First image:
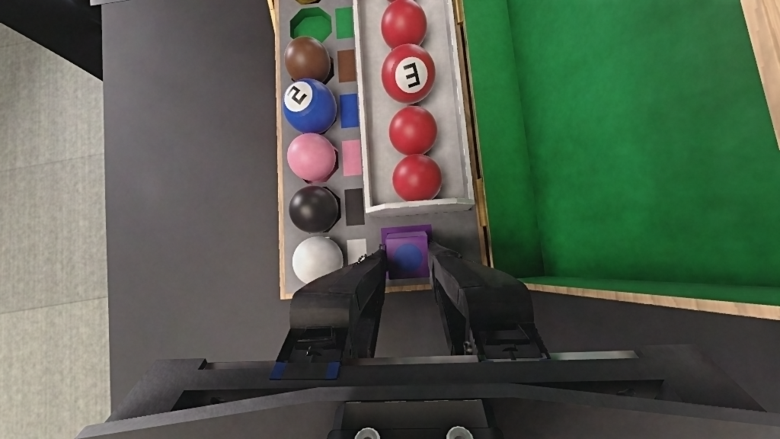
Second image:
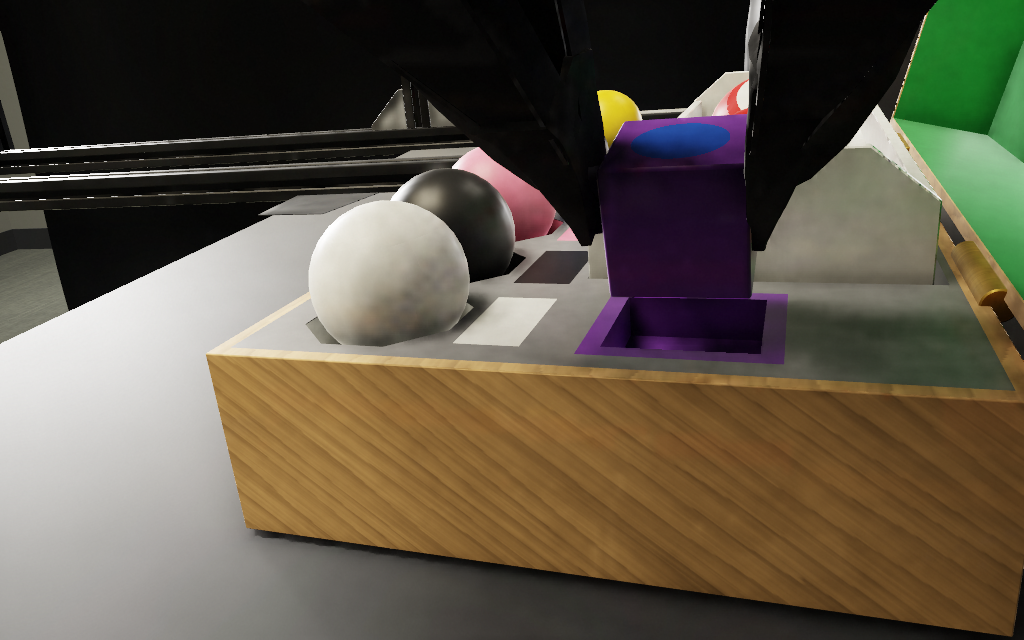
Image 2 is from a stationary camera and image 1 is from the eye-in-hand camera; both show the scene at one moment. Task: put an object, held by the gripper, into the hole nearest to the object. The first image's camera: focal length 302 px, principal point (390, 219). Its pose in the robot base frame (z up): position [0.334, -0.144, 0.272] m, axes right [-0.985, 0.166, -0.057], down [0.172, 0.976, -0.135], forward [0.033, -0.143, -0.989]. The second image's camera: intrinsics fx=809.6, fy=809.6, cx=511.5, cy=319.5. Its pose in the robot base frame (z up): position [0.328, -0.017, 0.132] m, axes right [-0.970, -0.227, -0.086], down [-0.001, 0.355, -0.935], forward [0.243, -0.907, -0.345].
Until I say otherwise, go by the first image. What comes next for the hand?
Swing the object's tail end 12 degrees toward the top of the picture, pivoting on its leading end. Then push it straight in.
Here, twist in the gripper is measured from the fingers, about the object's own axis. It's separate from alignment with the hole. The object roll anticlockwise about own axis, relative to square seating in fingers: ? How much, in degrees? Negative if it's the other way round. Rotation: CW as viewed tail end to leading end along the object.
1
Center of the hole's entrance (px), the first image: (407, 251)
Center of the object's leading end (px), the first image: (407, 250)
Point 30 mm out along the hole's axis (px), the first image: (407, 249)
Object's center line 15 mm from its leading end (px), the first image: (408, 255)
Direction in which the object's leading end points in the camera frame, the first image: [0.06, -0.07, 1.00]
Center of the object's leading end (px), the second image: (687, 266)
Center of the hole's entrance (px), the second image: (687, 322)
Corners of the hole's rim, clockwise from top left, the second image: (629, 296), (769, 300), (759, 354), (597, 346)
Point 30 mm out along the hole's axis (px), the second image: (685, 145)
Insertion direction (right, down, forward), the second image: [0.09, 0.93, 0.34]
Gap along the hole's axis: 10 mm
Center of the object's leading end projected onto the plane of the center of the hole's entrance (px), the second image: (687, 321)
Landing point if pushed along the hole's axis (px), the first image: (407, 251)
